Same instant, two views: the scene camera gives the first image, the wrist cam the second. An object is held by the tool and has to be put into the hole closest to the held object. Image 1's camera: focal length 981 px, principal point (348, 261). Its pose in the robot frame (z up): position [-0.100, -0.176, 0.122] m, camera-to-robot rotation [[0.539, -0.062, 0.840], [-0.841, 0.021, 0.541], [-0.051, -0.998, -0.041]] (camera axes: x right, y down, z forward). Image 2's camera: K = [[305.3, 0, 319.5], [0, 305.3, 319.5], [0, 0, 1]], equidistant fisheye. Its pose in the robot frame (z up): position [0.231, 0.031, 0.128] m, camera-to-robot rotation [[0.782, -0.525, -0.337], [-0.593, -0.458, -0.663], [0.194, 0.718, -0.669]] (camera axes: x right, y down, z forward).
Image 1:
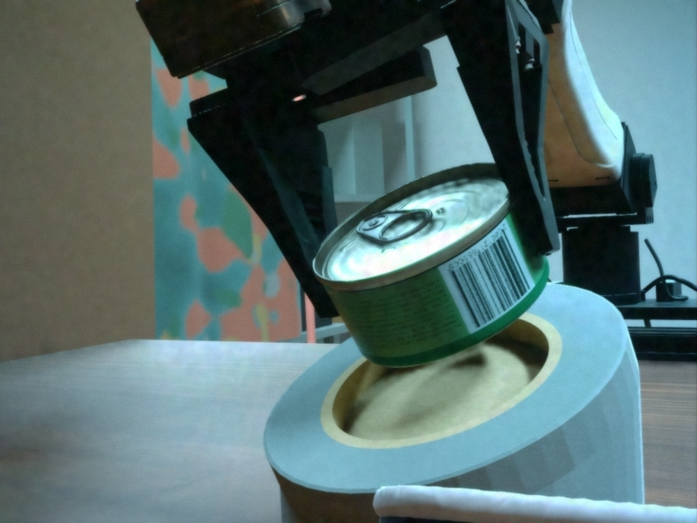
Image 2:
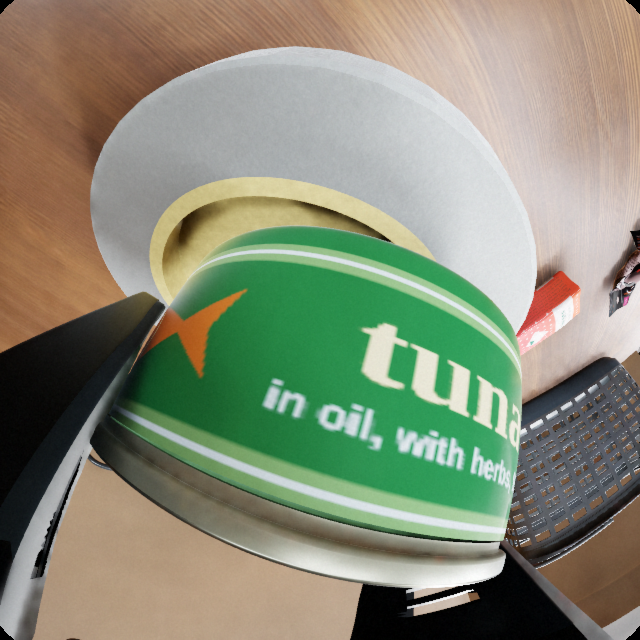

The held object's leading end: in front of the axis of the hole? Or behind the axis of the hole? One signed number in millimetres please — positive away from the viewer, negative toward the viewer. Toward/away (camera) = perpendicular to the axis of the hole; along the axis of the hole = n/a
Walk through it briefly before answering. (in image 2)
Image 2: leading end at (343, 355), hole at (287, 314)
Image 1: leading end at (452, 305), hole at (437, 372)
Let g be the gap along the axis, d the offset away from image 2's camera, and s the offset to the right in image 2
s ≈ 15.9 mm
In image 2 it looks 4.8 mm out along the axis: 0.84 g + 0.53 d - 0.06 s = 4.8
In image 1 it looks 19.9 mm out along the axis: 0.9 g - 0.43 d + 0.08 s = 19.9
Solving: g = 14.7 mm, d = -12.5 mm
So: -12.5
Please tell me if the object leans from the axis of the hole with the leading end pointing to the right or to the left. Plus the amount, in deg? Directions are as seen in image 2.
6° right
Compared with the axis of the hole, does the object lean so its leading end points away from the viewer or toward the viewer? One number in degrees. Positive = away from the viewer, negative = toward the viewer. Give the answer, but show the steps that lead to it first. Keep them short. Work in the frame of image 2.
If it were straight, the object would be seen about 62° from end-on
It's seen about 63° from end-on
Its tail end leans 63 - 62 = 1° away from the viewer, so its leading end points toward the viewer
So: -1
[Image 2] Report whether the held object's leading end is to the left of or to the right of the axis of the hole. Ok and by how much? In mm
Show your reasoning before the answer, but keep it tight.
Leading end at (343, 355), hole at (287, 314)
Gap along the axis ≈ 14.7 mm
Pushed straight in, it lands at (352, 303)
Its miss has a component of 60.9 px to the right
Scale that way ≈ 3.82 px/mm
Offset = 60.9 / 3.82 = 15.9 mm
So: 15.9 mm right
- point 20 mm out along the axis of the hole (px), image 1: (418, 322)
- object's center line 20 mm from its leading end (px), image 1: (429, 258)
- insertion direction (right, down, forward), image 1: [0.35, 0.88, 0.31]
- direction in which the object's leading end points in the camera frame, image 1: [0.44, 0.83, 0.34]
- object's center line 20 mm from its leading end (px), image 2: (315, 441)
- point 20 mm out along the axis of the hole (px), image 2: (266, 379)
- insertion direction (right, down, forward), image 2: [0.20, -0.81, 0.55]
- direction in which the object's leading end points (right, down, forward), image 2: [0.30, -0.79, 0.53]
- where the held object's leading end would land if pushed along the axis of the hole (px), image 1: (466, 341)
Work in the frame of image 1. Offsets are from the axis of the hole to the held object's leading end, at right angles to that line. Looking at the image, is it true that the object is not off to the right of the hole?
No
